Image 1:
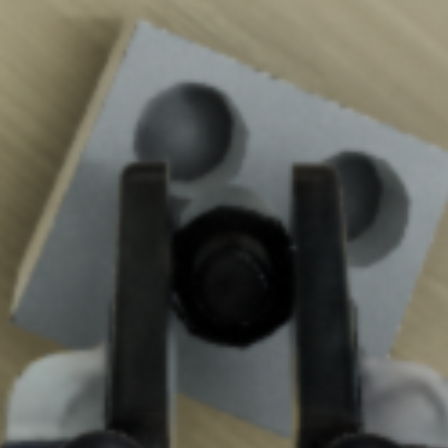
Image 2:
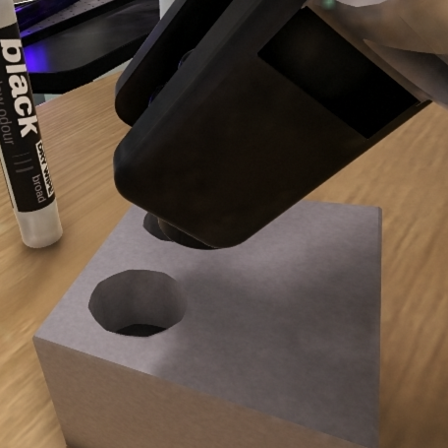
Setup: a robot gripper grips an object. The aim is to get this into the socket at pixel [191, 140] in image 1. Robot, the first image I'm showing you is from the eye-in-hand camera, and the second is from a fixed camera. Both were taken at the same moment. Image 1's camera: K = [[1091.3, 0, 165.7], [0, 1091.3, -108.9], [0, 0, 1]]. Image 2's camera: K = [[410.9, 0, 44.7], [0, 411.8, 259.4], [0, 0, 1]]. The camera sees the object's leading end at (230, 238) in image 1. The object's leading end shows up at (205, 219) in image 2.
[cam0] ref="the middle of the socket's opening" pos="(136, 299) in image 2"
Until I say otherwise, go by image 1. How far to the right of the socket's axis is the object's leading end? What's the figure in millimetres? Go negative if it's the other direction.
4
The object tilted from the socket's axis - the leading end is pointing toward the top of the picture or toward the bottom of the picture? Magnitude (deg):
1° up
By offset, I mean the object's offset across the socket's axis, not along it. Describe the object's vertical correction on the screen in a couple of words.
Move it up
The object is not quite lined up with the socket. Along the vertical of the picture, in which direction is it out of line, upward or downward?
Downward
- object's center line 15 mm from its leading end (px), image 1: (231, 263)
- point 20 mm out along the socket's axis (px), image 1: (205, 156)
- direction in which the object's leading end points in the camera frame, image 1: [0.04, 0.09, 0.99]
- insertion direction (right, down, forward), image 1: [-0.09, 0.10, 0.99]
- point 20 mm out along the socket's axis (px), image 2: (128, 213)
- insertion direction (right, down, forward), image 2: [0.20, 0.79, 0.58]
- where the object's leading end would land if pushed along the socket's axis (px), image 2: (203, 281)
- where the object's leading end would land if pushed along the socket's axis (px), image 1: (217, 219)
